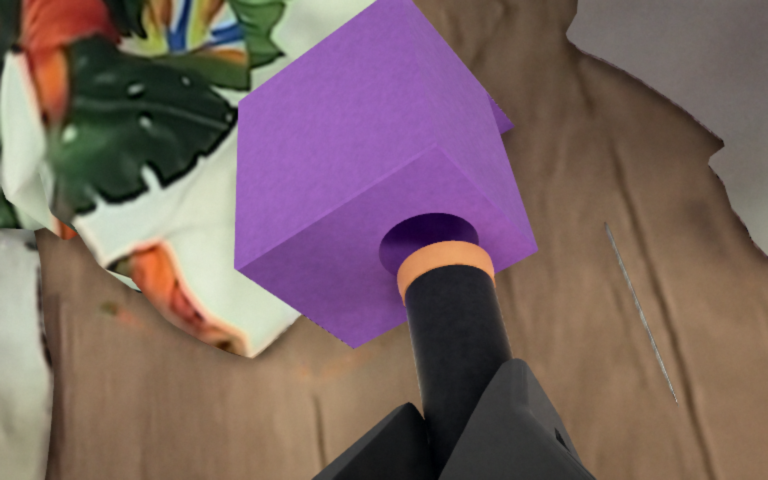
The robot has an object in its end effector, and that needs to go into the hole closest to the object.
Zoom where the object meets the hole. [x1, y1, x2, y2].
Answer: [280, 110, 580, 410]
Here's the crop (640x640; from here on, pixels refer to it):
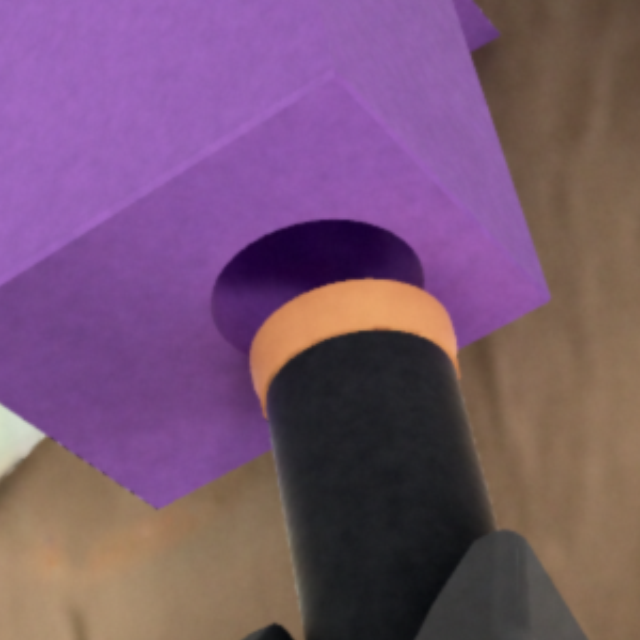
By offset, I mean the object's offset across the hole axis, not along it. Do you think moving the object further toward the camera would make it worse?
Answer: No
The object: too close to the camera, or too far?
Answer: Too far
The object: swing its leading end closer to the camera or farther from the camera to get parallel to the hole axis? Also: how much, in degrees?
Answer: Farther, 1°
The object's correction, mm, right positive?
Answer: -2 mm
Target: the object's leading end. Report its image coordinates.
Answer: (350,344)
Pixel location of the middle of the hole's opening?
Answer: (317,296)
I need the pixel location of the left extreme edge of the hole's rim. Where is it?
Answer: (212,317)
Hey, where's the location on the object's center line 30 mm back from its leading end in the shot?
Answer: (412,626)
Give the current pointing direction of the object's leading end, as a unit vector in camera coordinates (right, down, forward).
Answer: [-0.12, -0.73, 0.67]
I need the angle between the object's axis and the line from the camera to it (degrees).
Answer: 51°
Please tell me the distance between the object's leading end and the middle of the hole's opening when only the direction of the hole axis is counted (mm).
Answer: 2 mm
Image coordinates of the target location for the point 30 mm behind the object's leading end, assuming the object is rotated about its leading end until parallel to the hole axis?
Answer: (410,624)
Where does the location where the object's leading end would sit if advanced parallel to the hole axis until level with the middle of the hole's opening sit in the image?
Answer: (347,330)
